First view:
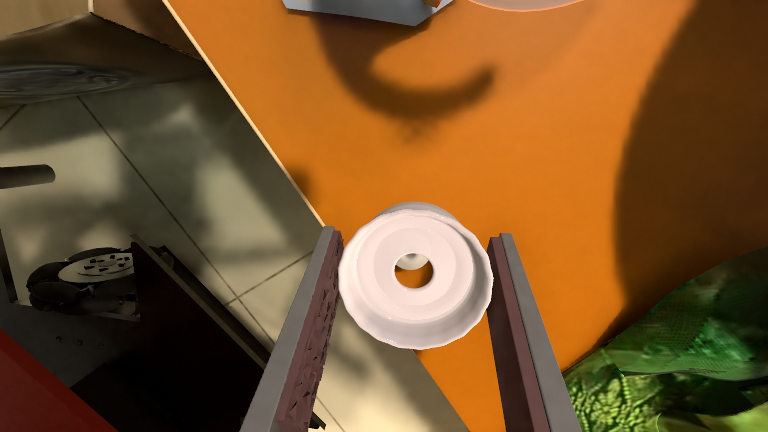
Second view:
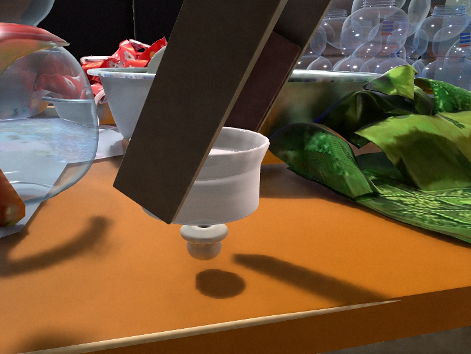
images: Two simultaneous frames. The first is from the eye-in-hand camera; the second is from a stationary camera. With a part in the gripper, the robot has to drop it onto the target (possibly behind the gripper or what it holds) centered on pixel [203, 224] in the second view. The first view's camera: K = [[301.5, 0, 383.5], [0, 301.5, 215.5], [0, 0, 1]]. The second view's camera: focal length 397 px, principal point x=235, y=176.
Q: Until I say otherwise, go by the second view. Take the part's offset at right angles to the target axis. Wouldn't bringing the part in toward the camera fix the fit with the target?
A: Yes
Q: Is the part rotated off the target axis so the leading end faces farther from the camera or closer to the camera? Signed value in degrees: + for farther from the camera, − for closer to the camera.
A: 1
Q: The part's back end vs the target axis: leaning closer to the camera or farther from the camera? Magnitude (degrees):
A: 1° closer
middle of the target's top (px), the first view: x=409, y=251
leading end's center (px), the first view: x=414, y=255
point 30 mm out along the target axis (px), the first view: x=408, y=287
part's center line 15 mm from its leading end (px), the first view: x=413, y=272
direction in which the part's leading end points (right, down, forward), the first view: [0.11, -0.27, 0.96]
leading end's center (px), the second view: x=200, y=201
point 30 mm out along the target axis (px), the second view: x=203, y=141
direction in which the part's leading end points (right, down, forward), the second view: [-0.02, 0.95, 0.30]
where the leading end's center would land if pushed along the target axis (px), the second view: x=200, y=222
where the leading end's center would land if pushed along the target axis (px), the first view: x=414, y=247
